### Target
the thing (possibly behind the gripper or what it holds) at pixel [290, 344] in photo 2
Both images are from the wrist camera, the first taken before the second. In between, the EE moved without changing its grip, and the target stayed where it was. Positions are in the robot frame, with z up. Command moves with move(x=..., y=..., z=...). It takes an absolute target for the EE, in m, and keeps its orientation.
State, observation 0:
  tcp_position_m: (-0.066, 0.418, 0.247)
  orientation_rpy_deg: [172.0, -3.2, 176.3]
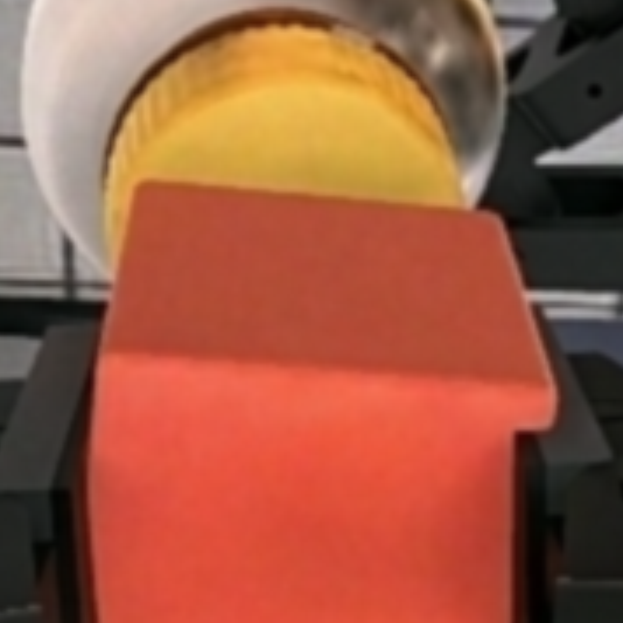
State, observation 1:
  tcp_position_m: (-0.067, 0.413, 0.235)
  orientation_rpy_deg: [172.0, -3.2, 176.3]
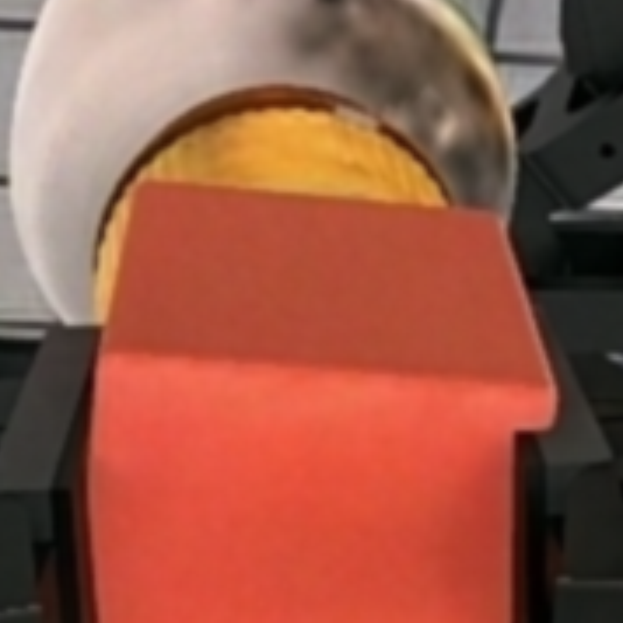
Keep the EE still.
move(x=-0.067, y=0.413, z=0.235)
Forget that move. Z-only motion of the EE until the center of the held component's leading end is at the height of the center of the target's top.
move(x=-0.067, y=0.413, z=0.233)
